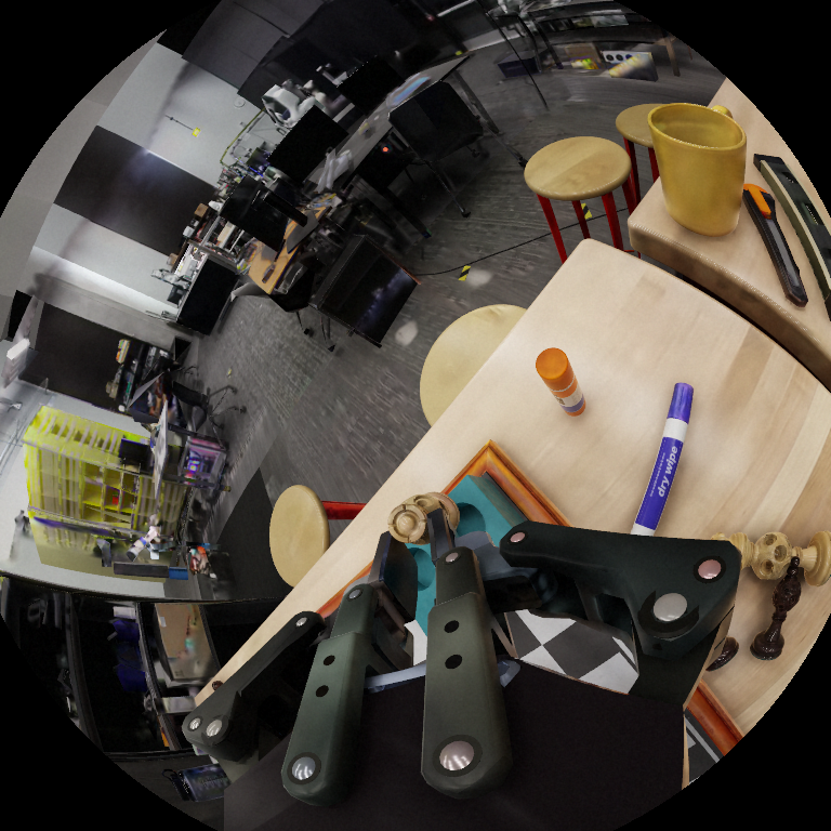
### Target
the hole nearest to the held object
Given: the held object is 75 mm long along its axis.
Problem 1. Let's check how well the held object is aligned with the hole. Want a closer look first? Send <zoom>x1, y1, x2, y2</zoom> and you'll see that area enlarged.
<zoom>320, 340, 570, 590</zoom>
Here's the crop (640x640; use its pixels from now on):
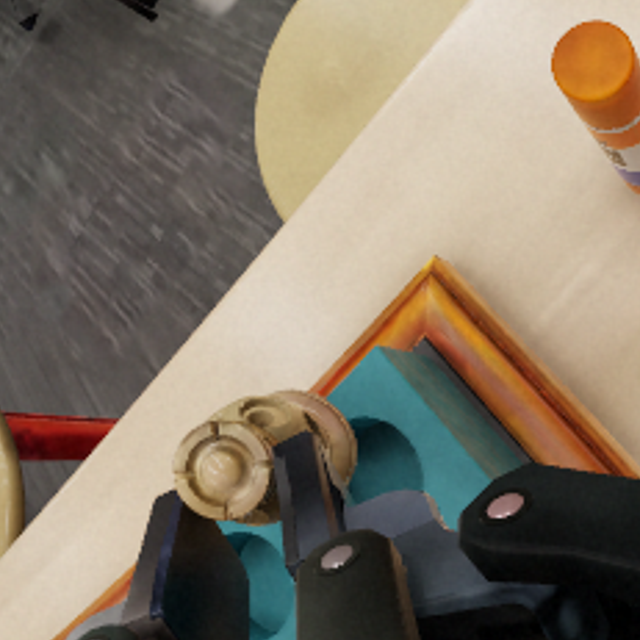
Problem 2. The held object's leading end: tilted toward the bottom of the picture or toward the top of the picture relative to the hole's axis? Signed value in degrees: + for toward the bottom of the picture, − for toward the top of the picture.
-2
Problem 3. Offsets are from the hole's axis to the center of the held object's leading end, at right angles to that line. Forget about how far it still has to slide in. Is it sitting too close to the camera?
No
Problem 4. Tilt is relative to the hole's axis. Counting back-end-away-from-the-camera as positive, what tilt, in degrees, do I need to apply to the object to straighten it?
24 degrees
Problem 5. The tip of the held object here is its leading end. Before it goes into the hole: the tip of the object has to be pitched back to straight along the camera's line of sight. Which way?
Toward the lens
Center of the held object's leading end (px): (294, 452)
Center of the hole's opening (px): (364, 479)
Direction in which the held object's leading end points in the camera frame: [0.21, 0.28, 0.94]
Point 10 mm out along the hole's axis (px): (345, 480)
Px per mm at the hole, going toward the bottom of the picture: 3.8
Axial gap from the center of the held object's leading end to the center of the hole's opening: 21.7 mm
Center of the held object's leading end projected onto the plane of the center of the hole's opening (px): (339, 452)
